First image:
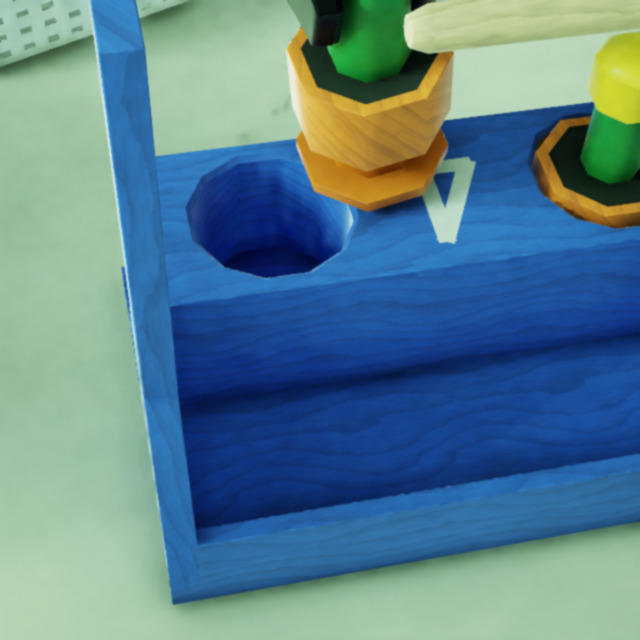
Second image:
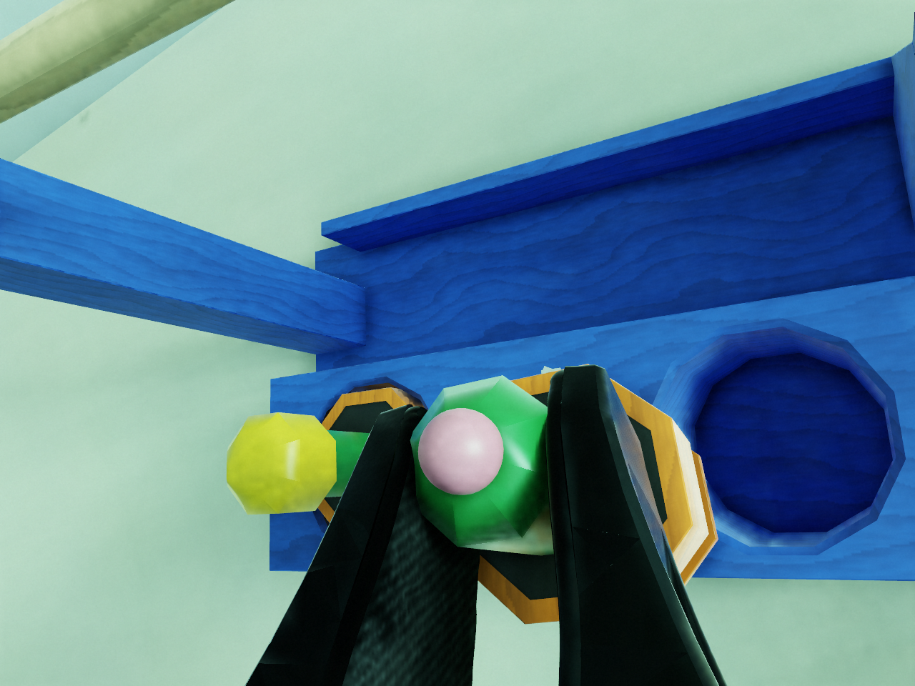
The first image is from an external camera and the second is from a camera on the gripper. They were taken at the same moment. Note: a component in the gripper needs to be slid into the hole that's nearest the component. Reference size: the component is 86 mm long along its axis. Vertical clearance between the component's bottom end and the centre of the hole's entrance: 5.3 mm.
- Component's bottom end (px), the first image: (371, 149)
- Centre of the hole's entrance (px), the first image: (272, 212)
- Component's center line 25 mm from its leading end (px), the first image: (370, 93)
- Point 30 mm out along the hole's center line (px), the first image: (272, 133)
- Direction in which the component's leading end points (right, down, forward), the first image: [0.05, 0.50, 0.87]
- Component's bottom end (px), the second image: (613, 511)
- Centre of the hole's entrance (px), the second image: (765, 435)
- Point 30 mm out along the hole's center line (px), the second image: (741, 427)
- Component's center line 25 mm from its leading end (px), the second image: (583, 499)
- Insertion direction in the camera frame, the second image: [0.50, 0.15, 0.85]
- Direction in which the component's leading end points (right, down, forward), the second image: [0.41, 0.29, 0.87]
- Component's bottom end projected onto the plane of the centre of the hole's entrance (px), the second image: (620, 510)
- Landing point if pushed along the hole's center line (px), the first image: (370, 163)
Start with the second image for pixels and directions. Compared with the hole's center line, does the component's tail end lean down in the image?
No
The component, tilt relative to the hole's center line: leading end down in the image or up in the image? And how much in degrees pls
8 degrees down
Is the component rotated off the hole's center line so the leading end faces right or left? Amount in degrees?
6 degrees left
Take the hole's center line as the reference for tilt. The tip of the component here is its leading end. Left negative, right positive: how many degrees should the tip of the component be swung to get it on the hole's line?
6°
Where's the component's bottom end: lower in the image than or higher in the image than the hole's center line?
Lower
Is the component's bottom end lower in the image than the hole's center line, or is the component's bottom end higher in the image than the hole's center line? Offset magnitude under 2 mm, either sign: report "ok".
Lower
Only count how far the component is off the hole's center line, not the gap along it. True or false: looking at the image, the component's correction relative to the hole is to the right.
True
